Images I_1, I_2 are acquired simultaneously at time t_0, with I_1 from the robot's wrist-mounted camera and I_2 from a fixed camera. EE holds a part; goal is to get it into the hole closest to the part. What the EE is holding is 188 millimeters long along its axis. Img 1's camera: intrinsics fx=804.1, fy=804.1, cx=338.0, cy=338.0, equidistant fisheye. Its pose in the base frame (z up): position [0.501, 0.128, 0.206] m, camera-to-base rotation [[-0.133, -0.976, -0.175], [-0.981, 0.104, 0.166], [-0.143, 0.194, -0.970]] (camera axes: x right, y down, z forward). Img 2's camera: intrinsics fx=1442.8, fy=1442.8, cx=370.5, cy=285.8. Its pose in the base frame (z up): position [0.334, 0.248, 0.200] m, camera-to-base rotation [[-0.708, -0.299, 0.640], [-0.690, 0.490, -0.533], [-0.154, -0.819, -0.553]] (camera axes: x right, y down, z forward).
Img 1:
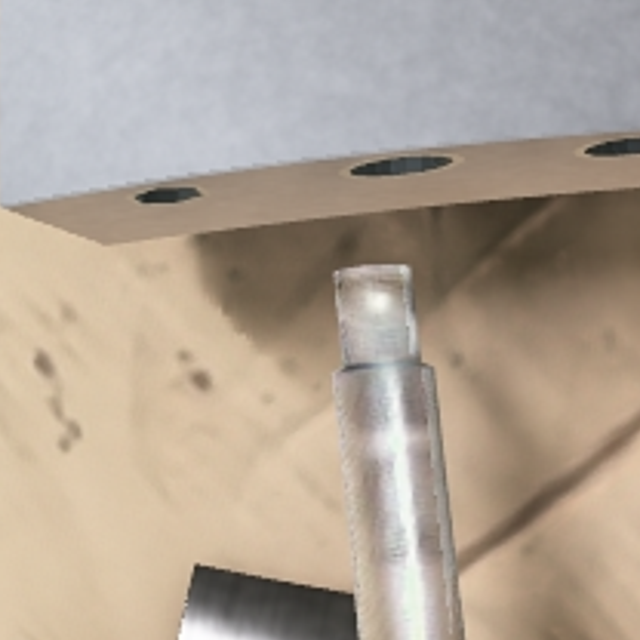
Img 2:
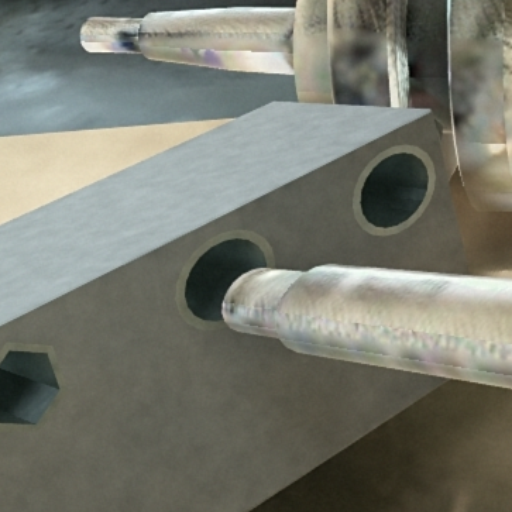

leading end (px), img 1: (372, 268)
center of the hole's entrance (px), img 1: (401, 166)
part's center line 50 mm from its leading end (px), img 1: (404, 579)
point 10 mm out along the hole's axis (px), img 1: (408, 225)
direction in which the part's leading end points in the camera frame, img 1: [-0.10, -0.99, 0.09]
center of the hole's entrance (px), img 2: (226, 279)
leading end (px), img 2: (253, 299)
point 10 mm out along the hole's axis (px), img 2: (263, 287)
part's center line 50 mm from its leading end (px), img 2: (484, 327)
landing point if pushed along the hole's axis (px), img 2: (192, 286)
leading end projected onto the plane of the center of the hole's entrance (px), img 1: (361, 168)
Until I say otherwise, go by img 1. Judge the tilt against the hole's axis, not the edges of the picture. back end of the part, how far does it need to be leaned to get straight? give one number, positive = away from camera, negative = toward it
+4°
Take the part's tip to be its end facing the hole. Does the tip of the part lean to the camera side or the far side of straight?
It leans to the far side, by 4°.
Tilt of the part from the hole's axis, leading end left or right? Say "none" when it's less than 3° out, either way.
none
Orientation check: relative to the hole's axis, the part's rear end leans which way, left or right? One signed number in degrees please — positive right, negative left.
0
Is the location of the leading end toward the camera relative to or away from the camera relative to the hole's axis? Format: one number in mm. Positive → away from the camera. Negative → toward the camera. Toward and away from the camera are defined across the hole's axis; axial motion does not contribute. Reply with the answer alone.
-1.8
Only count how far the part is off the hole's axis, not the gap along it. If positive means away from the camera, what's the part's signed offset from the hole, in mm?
-1.8 mm
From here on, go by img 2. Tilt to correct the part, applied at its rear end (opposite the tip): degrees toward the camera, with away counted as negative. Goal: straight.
-2°
